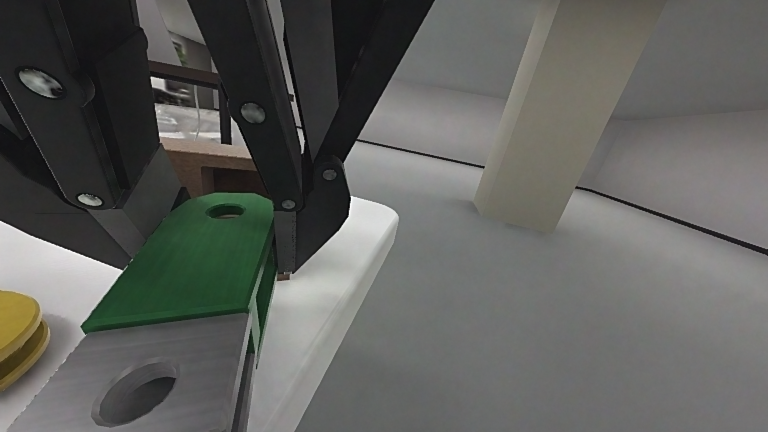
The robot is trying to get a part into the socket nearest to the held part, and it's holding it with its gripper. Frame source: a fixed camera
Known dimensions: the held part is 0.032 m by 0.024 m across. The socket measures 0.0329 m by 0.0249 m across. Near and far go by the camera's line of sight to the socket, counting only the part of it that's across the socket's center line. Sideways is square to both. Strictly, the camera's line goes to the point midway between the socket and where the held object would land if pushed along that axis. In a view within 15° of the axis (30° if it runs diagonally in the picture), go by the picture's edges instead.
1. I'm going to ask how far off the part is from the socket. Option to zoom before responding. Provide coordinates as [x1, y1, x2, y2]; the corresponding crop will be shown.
[20, 2, 450, 432]
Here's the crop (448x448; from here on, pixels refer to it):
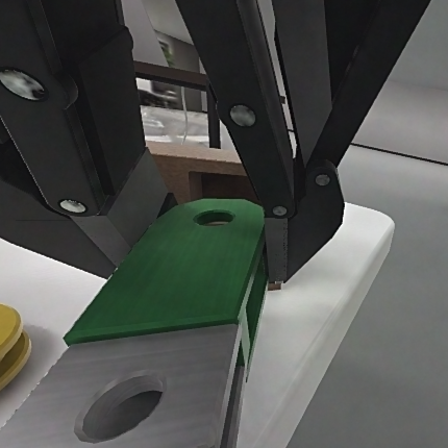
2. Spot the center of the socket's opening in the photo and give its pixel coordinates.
[232, 200]
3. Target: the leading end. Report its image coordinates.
[229, 225]
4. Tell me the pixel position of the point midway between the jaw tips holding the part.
[225, 253]
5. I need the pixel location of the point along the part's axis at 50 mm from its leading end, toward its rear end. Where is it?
[186, 328]
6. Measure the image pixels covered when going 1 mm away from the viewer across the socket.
2.0
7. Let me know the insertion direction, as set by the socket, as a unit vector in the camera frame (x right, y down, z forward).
[-0.39, -0.40, 0.83]
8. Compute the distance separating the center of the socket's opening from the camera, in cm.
13.8 cm
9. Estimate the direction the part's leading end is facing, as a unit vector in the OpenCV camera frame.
[-0.30, -0.48, 0.83]
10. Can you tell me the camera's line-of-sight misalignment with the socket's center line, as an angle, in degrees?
20 deg
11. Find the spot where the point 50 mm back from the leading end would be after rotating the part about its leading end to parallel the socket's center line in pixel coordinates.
[205, 312]
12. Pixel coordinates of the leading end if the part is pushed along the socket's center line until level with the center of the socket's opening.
[235, 205]
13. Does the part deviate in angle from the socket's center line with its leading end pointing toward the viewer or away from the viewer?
toward
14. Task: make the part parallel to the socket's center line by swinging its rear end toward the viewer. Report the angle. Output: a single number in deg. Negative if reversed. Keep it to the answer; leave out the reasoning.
+6
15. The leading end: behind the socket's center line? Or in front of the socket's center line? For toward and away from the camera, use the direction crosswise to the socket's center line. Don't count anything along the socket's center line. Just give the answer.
behind
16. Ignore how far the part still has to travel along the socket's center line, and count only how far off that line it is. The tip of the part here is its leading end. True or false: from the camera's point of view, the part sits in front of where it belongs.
False
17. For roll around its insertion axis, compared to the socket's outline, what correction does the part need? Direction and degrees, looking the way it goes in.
Clockwise 4°
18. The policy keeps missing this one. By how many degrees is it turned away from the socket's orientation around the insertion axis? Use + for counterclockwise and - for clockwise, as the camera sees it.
4°
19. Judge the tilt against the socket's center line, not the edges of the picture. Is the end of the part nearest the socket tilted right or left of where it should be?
right
